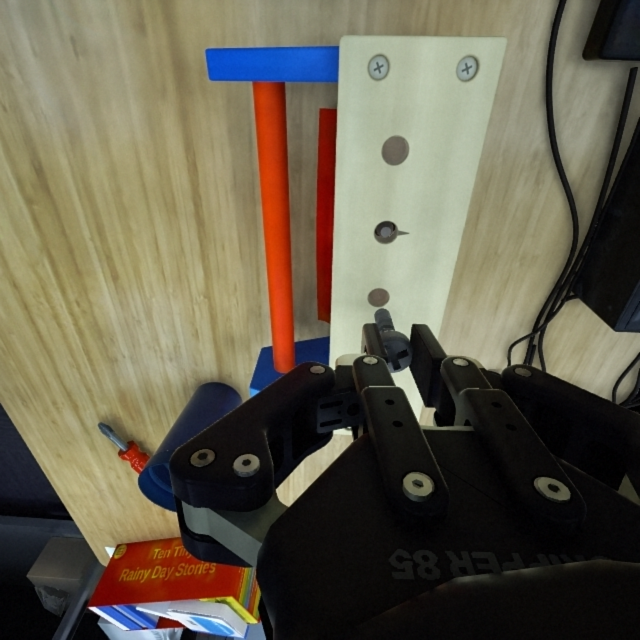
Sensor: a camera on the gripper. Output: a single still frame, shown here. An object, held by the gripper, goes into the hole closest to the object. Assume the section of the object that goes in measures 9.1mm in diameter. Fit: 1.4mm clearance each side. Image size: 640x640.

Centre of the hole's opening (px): (378, 297)
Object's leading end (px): (381, 312)
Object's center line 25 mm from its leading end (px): (386, 332)
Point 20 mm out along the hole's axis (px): (381, 315)
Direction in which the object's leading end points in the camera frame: [0.05, -0.43, 0.90]
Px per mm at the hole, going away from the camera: 1.4
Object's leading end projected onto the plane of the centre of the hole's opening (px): (380, 304)
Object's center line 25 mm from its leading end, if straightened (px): (385, 337)

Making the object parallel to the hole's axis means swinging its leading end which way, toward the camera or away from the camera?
Toward

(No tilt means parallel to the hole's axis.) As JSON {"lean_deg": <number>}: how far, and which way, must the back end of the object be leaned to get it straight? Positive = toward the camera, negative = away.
{"lean_deg": -7}

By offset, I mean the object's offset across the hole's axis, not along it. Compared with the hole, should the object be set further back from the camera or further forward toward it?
Further forward

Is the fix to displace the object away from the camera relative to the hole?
No

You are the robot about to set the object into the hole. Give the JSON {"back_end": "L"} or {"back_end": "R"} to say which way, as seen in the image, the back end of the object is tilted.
{"back_end": "R"}
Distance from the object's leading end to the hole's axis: 4.5 mm
